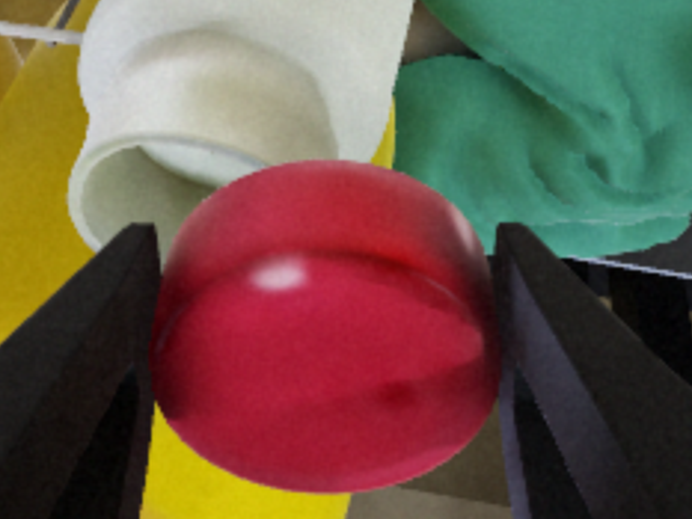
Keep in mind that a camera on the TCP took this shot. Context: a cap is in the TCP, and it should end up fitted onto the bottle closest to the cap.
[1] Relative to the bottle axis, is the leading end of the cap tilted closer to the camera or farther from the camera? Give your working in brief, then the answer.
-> If it were straight, the cap would be seen about 57° from end-on
It's seen about 45° from end-on
Its rear end leans 57 - 45 = 12° closer to the camera, so its leading end points farther from the camera
=> Farther

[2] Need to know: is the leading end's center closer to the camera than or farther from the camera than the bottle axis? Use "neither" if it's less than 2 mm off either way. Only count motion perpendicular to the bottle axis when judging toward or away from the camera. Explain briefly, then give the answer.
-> Leading end at (326, 288), bottle at (191, 224)
Gap along the axis ≈ 7.0 mm
Pushed straight on, it lands at (335, 239)
Its miss has a component of 18.3 px closer to the camera
Scale that way ≈ 4.85 px/mm
Offset = 18.3 / 4.85 = 3.8 mm
=> Closer
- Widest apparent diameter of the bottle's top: 261 px
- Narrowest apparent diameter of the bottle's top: 155 px
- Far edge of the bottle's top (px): (180, 296)
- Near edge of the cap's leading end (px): (360, 160)
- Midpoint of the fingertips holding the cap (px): (326, 265)
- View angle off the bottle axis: 55 deg
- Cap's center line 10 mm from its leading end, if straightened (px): (313, 367)
